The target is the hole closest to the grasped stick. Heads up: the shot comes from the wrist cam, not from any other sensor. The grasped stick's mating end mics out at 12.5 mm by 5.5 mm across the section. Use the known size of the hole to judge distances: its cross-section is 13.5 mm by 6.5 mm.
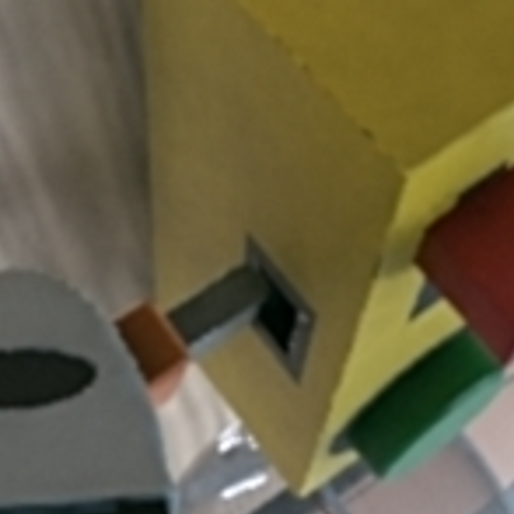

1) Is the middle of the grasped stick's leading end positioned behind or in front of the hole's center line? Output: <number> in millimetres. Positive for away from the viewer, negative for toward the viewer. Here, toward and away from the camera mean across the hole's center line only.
-8.2
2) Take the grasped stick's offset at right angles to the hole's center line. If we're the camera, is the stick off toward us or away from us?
toward us
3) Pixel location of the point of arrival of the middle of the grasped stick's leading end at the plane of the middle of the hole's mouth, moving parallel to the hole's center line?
(274, 275)
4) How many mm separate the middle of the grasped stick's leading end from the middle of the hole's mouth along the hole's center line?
3.3 mm
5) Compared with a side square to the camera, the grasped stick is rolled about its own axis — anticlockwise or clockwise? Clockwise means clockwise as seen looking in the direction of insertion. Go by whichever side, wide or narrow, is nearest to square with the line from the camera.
anticlockwise
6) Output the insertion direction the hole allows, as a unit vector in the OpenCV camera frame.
[0.85, -0.48, 0.23]
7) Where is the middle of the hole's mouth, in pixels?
(274, 313)
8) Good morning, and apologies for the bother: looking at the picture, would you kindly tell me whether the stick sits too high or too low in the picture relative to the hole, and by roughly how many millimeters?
Too high, by 4.2 mm
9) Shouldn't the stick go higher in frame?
No
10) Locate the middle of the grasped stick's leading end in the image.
(253, 288)
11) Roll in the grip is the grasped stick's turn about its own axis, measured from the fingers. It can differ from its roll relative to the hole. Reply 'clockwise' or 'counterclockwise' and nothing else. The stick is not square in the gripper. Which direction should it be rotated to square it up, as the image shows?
counterclockwise
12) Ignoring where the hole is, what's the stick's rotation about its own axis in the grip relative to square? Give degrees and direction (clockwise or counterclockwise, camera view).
10° clockwise
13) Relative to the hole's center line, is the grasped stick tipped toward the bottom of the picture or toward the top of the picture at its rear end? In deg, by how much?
1° down
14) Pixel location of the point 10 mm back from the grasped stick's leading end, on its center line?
(191, 330)
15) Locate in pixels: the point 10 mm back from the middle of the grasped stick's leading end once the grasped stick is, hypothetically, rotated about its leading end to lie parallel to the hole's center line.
(189, 328)
